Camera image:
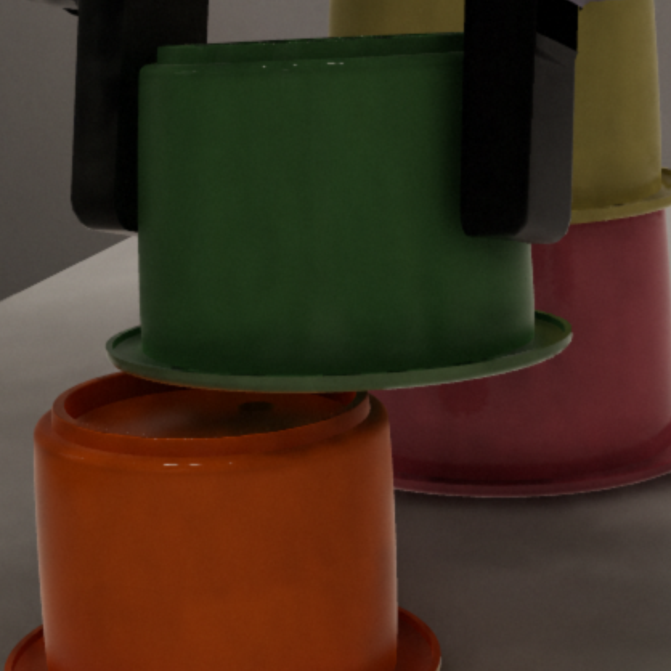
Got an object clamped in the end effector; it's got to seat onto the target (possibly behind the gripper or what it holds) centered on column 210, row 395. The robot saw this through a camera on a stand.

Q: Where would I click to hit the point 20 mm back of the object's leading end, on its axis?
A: [330, 182]
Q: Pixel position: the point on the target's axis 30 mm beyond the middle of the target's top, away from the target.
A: [197, 138]
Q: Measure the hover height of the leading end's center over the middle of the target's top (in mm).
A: 3.3
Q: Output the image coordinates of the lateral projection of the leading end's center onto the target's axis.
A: [208, 368]
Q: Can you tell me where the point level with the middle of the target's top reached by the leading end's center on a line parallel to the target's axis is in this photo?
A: [338, 377]
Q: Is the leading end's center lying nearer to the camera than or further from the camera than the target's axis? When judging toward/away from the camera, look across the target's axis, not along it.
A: Further
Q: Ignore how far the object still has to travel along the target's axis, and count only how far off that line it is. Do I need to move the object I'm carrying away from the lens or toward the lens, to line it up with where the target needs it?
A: I need to move it toward the lens.
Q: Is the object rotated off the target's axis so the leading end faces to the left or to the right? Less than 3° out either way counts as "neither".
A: neither
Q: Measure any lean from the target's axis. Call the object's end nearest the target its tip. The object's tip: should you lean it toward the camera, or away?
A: away
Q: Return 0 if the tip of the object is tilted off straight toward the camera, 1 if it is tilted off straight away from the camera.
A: 0
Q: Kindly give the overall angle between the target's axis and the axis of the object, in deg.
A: 3
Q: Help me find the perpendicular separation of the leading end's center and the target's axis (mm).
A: 16.4
